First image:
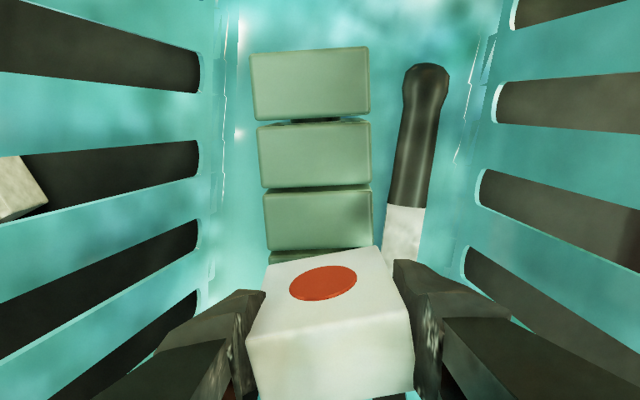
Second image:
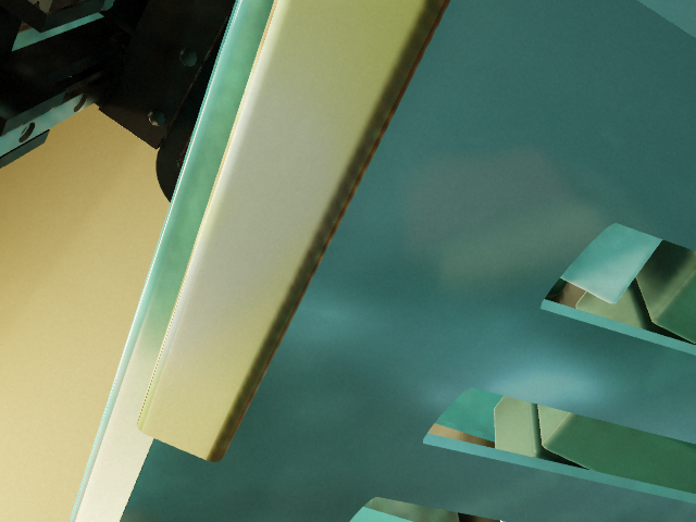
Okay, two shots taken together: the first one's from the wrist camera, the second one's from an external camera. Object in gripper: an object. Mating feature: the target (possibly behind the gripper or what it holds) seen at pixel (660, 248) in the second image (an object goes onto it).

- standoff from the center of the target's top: 7 mm
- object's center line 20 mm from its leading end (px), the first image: [330, 317]
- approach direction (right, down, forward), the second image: [0.90, 0.43, 0.09]
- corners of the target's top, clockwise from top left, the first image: [266, 256], [374, 252], [375, 306], [272, 310]
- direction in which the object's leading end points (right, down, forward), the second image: [0.89, 0.45, 0.04]
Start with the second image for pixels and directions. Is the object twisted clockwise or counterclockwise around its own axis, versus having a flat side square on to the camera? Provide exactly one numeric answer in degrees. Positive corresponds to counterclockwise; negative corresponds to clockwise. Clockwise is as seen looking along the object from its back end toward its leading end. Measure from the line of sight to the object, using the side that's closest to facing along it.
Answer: -11
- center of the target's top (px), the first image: [321, 282]
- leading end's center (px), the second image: [625, 240]
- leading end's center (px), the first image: [327, 283]
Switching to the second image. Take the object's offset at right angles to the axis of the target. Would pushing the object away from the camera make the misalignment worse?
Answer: Yes
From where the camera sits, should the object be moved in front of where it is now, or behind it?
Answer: in front
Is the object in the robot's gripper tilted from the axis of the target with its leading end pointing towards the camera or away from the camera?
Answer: towards
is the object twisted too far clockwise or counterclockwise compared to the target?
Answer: counterclockwise
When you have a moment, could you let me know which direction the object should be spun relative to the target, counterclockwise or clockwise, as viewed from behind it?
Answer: Clockwise
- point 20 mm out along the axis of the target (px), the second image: [583, 209]
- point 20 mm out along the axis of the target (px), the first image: [319, 314]
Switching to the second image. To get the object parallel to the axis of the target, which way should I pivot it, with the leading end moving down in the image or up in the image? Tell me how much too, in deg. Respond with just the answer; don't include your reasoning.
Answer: 1° up
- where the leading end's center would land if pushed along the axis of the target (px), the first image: [327, 273]
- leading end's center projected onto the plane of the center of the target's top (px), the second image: [650, 253]
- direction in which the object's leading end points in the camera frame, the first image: [-0.02, -0.24, 0.97]
